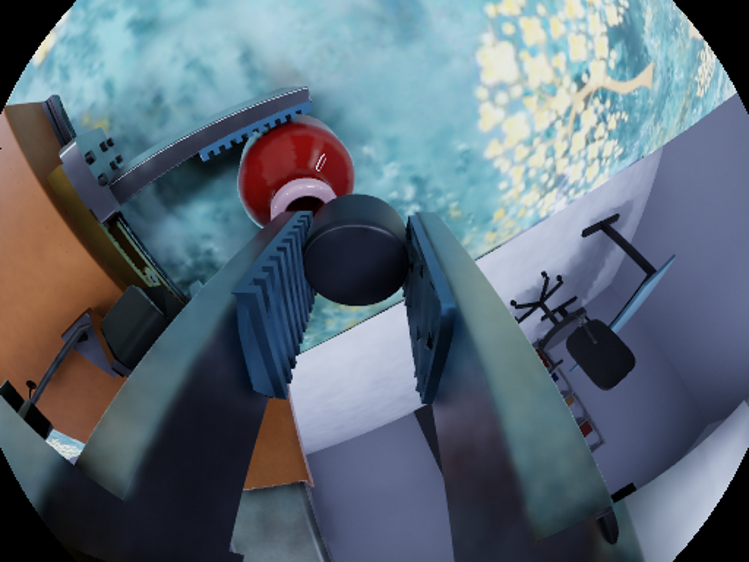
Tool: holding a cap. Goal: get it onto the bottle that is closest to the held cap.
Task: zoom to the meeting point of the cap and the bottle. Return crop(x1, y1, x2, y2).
crop(210, 140, 430, 360)
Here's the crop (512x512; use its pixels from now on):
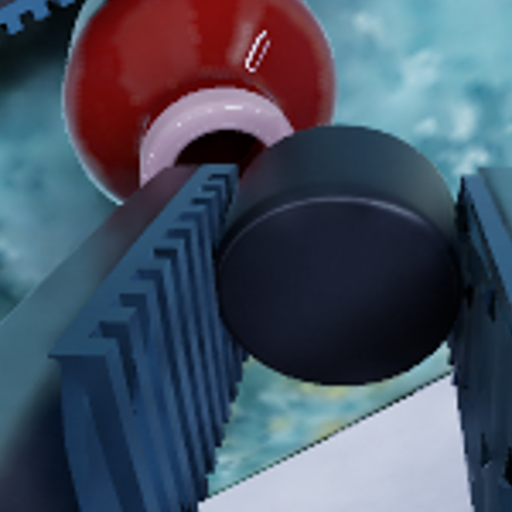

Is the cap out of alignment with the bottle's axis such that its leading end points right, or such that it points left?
Right

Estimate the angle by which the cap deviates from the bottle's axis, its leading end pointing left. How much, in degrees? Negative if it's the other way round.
-18

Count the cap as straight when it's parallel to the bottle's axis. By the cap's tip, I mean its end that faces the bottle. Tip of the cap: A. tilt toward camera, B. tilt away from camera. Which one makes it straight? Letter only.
A

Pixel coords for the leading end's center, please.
[343, 226]

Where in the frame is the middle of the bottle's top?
[223, 181]

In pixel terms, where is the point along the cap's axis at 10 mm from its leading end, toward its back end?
[337, 279]

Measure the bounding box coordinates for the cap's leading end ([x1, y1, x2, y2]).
[232, 122, 455, 312]

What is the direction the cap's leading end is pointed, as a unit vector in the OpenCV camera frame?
[0.01, -0.66, 0.75]

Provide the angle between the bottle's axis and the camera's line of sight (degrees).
32

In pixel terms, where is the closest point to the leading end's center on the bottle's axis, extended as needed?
[244, 252]

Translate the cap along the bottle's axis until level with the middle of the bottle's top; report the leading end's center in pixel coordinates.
[309, 160]
